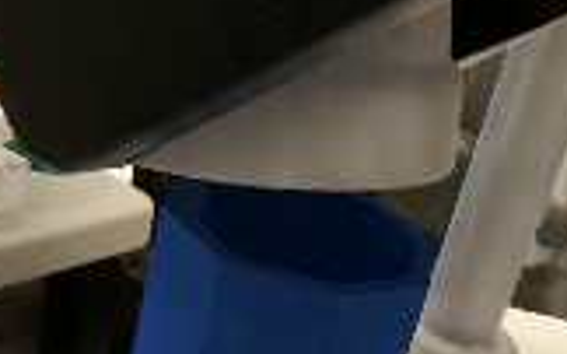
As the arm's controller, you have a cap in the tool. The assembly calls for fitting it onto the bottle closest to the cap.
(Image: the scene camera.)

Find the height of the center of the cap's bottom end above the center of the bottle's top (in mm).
3.4 mm

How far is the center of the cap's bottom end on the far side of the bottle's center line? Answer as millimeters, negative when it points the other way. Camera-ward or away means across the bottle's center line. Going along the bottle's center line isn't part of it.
3.6

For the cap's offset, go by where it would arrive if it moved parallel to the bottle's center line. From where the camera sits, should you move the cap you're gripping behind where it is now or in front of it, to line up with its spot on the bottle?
In front

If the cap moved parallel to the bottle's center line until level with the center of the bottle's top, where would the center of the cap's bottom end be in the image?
x=270, y=195

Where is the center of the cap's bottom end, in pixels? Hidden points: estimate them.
x=280, y=152

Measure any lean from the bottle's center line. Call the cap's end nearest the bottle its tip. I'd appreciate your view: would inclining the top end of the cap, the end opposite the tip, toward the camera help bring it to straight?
Yes

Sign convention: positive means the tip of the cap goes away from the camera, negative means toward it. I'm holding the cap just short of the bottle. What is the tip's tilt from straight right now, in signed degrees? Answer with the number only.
-9

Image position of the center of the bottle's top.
x=309, y=225
